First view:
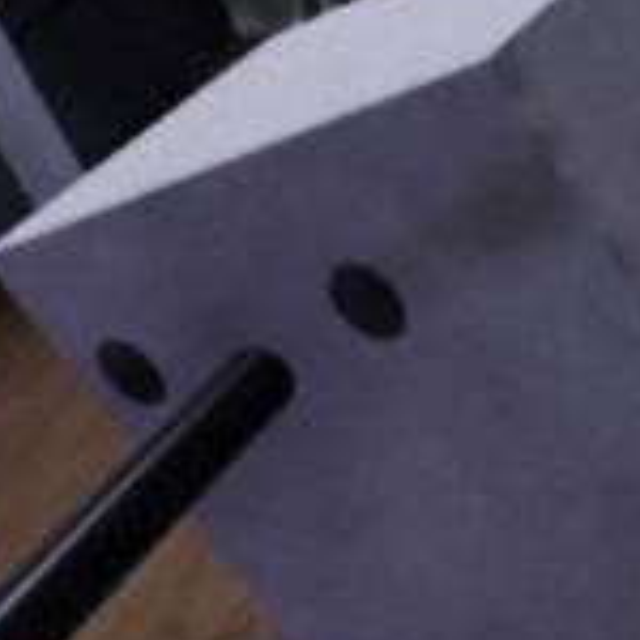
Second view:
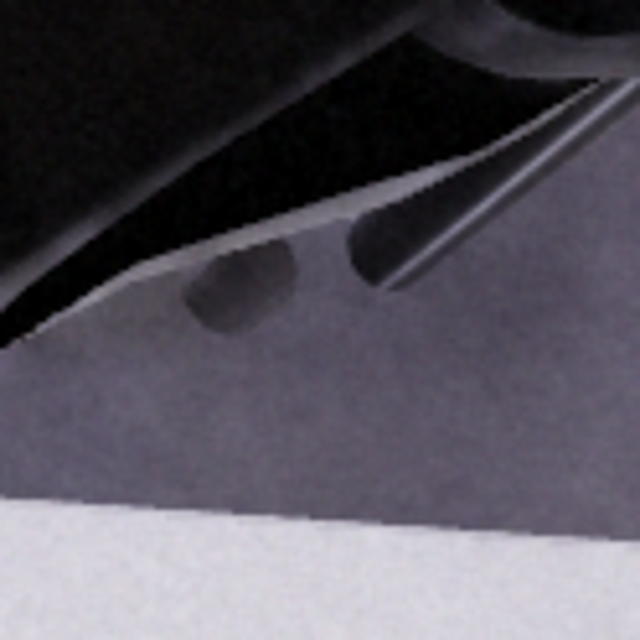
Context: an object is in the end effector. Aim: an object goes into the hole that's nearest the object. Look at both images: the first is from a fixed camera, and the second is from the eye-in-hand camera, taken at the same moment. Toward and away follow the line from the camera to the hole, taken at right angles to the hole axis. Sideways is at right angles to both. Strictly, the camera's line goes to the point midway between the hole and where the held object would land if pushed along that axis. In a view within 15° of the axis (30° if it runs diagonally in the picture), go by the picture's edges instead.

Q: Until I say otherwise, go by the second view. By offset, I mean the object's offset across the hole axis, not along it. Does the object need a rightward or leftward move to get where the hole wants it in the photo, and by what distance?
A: Leftward, 5.9 mm

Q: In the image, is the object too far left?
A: No

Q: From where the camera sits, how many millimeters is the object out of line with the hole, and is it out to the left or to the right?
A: 5.9 mm, to the right

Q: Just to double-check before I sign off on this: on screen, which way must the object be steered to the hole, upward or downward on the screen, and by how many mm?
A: Downward, 0.9 mm

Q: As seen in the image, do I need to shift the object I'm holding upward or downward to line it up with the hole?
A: downward

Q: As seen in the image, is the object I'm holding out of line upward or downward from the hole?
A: upward

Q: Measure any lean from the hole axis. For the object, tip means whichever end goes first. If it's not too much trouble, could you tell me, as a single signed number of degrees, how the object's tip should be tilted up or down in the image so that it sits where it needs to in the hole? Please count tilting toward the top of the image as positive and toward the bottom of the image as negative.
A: +4°

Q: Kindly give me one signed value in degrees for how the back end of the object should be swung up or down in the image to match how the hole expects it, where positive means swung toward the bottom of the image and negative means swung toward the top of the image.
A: +4°

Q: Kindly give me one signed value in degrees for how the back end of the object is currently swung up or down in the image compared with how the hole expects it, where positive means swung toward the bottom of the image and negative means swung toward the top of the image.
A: -4°

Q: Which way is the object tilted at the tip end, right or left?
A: Left
